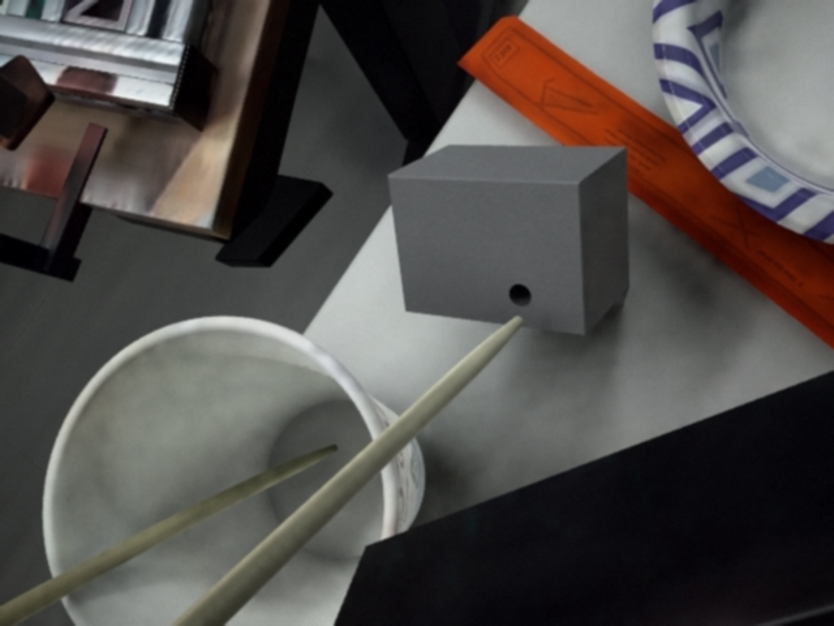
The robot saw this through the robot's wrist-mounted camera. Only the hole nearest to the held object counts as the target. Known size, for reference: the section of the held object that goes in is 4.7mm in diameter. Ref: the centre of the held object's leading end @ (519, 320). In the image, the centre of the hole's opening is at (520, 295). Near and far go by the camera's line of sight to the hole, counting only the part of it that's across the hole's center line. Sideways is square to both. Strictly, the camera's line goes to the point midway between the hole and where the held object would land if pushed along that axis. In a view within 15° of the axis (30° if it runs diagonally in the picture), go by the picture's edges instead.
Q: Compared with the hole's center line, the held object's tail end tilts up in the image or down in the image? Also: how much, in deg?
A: 0 degrees
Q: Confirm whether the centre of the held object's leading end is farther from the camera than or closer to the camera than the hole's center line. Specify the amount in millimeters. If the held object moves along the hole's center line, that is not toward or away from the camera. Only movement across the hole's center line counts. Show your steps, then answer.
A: Leading end at (519, 320), hole at (520, 295)
Gap along the axis ≈ 8.6 mm
Pushed straight in, it lands at (532, 308)
Its miss has a component of 0.1 px closer to the camera
Scale that way ≈ 3.06 px/mm
Offset = 0.1 / 3.06 = 0.0 mm
Answer: 0.0 mm
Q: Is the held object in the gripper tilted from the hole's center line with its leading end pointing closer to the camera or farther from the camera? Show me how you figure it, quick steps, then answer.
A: If it were straight, the held object would be seen about 35° from end-on
It's seen about 28° from end-on
Its tail end leans 35 - 28 = 7° closer to the camera, so its leading end points farther from the camera
Answer: farther
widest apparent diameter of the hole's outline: 24 px
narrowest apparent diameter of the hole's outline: 20 px
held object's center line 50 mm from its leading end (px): (440, 395)
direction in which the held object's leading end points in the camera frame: [0.44, -0.31, 0.84]
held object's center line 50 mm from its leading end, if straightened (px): (423, 411)
